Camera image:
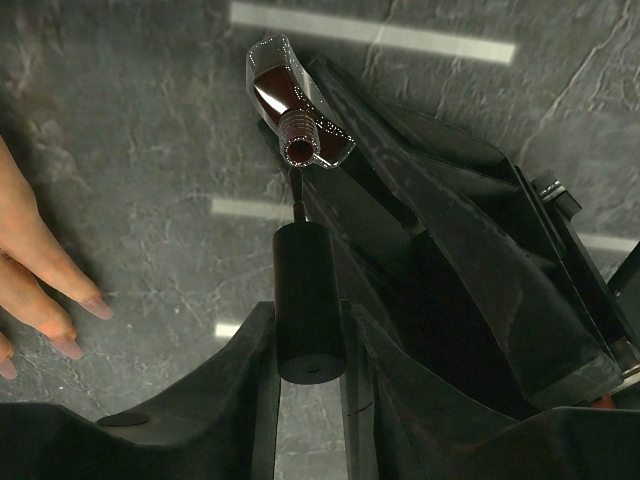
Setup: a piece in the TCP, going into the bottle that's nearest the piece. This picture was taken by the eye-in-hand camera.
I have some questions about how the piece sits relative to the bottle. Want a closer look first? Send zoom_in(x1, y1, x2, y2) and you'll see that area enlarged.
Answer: zoom_in(200, 100, 350, 250)
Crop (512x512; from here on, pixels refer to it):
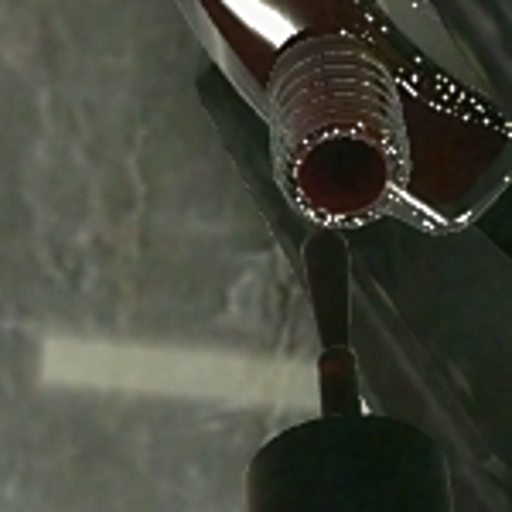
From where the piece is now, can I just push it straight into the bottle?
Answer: No. Tilt the piece's rear end 10° closer to the camera, pivoting on its leading end. Shift the piece 1.9 mm right. Then slide it straight in.
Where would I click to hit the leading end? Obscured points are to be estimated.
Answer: [324, 241]
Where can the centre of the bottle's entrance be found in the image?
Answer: [342, 176]
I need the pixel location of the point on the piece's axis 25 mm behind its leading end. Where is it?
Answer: [344, 478]
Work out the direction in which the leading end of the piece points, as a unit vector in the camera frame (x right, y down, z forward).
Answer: [-0.09, -0.78, 0.62]
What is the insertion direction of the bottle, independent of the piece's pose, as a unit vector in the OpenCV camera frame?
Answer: [-0.06, -0.66, 0.75]
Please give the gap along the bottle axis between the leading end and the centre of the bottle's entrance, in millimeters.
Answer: 9.3 mm
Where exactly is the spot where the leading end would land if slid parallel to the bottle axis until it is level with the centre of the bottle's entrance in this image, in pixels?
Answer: [321, 179]
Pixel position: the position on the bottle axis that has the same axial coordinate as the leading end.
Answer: [347, 237]
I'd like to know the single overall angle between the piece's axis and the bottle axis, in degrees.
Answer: 10°
